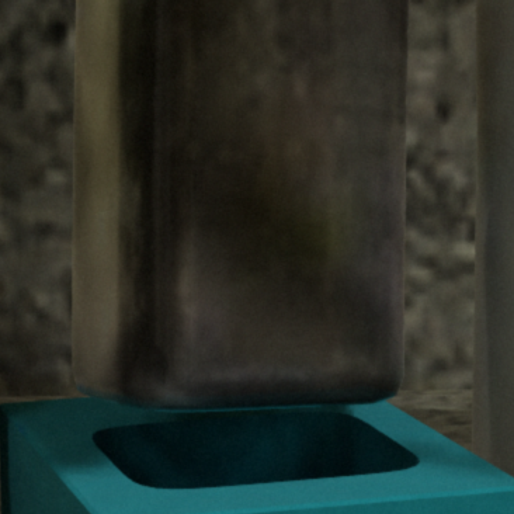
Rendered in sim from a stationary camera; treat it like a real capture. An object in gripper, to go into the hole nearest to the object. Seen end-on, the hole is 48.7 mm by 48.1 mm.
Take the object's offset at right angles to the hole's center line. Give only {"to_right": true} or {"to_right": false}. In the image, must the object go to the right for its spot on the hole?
{"to_right": true}
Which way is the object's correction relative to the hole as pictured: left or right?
Right
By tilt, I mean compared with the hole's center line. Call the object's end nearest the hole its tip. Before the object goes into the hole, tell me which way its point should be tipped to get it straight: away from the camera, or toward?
Away
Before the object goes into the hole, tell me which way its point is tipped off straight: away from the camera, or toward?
Toward
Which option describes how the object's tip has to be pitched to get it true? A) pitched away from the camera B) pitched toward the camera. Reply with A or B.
A
